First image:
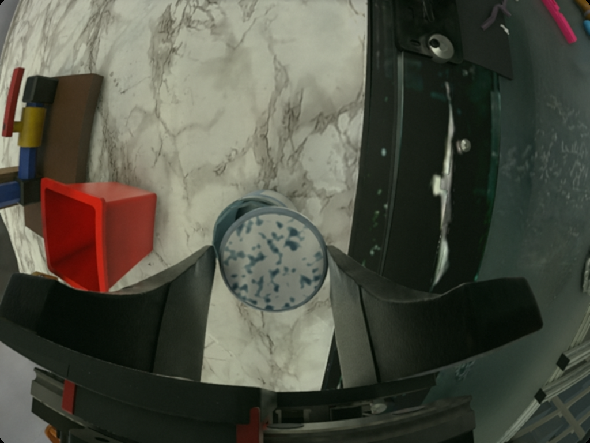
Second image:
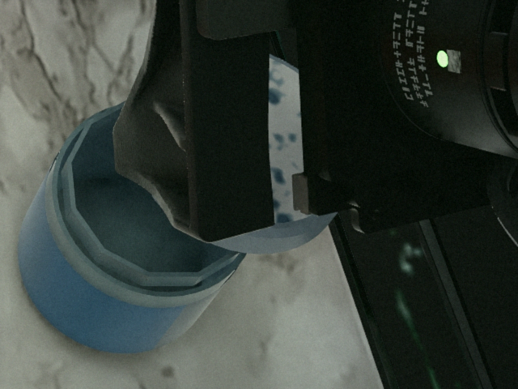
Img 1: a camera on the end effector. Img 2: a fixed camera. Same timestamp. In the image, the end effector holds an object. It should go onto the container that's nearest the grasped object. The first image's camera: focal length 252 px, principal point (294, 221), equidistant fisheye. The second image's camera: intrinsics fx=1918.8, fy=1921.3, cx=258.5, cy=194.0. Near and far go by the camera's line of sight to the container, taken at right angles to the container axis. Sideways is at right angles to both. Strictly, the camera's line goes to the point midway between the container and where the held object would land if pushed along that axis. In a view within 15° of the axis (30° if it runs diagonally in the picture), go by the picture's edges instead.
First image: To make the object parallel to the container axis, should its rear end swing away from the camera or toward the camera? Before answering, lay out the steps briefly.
Leading end at (273, 259)
10 mm back along its center line: (273, 264)
If it were straight, that would be at (271, 265)
The difference has a component of 2.0 px toward the camera
At about 1.57 px/mm, that's 2.0 / 1.57 = 1.3 mm
Its rear end leans asin(1.3 / 10) = 7° that way, so its leading end points away from the camera
Answer: Away
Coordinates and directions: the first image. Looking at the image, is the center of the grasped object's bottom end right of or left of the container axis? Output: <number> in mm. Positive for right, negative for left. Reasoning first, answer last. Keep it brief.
Leading end at (273, 259), container at (251, 245)
Gap along the axis ≈ 17.2 mm
Pushed straight on, it lands at (277, 249)
Its miss has a component of 24.9 px right
Scale that way ≈ 1.47 px/mm
Offset = 24.9 / 1.47 = 16.9 mm
Answer: +16.9
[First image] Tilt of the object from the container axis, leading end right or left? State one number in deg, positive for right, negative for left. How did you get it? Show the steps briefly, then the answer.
Leading end at (273, 259)
10 mm back along its center line: (273, 264)
If it were straight, that would be at (271, 265)
The difference has a component of 0.7 px right
At about 1.74 px/mm, that's 0.7 / 1.74 = 0.4 mm
Its rear end leans asin(0.4 / 10) = 2° that way, so its leading end points left
Answer: -2
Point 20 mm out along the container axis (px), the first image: (244, 255)
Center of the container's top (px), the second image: (163, 186)
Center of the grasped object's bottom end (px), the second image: (238, 155)
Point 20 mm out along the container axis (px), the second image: (182, 156)
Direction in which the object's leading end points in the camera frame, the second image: [-0.36, 0.51, 0.78]
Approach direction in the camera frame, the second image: [-0.31, 0.41, 0.86]
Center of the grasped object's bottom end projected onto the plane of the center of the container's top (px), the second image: (220, 180)
